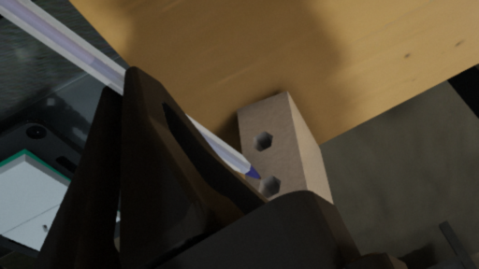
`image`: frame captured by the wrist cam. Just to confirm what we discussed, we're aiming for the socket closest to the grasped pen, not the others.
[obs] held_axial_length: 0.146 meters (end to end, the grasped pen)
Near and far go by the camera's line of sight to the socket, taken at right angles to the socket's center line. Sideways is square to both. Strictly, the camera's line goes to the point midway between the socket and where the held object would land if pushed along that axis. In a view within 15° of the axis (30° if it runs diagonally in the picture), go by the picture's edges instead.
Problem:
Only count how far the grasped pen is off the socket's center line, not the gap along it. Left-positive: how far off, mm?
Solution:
0.9 mm
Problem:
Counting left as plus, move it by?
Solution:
-0.9 mm
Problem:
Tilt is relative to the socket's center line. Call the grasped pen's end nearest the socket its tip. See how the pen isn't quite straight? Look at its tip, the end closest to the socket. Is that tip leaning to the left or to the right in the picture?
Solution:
Right
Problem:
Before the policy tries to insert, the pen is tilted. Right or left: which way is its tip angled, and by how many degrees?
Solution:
Right, 9.7 degrees
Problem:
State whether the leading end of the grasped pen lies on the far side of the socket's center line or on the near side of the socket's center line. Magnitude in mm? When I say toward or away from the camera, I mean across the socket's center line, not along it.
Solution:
far side, 3.5 mm
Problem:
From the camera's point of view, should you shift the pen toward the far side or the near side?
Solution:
The near side
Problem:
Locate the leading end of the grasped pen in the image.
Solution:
(260, 178)
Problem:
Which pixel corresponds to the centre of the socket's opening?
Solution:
(269, 186)
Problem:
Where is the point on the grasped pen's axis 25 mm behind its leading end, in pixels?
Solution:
(229, 157)
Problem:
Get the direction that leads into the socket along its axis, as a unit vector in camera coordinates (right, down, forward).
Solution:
[0.40, 0.53, 0.75]
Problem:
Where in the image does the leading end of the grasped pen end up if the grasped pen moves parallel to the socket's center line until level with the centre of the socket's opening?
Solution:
(264, 182)
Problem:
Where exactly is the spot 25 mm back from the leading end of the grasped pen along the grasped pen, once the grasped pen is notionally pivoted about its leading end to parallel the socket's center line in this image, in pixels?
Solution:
(237, 150)
